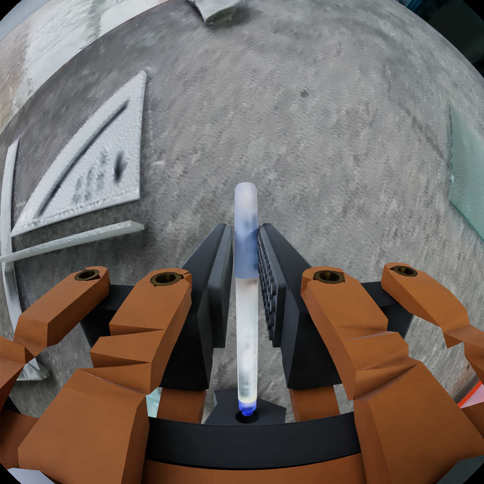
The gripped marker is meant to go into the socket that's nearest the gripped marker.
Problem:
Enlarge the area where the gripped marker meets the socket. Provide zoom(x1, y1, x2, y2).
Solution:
zoom(200, 330, 300, 430)
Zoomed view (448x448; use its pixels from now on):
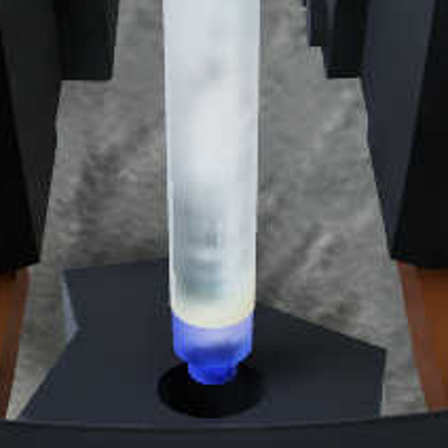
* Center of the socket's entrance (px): (211, 387)
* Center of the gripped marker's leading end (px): (212, 369)
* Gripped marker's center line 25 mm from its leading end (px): (212, 235)
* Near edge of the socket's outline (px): (211, 418)
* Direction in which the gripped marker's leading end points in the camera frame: [0.01, 1.00, 0.02]
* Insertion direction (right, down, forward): [0.01, 0.99, -0.13]
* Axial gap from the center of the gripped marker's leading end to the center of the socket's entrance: 1.5 mm
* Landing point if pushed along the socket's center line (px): (212, 377)
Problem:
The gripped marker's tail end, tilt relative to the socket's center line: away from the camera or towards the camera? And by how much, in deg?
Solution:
9° towards
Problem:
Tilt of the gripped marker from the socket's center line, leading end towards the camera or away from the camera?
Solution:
Away
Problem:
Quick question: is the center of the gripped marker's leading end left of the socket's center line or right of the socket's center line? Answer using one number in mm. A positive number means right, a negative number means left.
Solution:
0.2
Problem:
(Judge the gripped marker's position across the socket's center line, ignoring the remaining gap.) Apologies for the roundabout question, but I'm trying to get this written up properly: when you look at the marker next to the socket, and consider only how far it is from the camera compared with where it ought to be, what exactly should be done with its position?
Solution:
Move it closer to the camera
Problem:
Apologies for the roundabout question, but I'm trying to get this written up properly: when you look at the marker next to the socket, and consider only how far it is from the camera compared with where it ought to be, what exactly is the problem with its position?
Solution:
It's too far from the camera
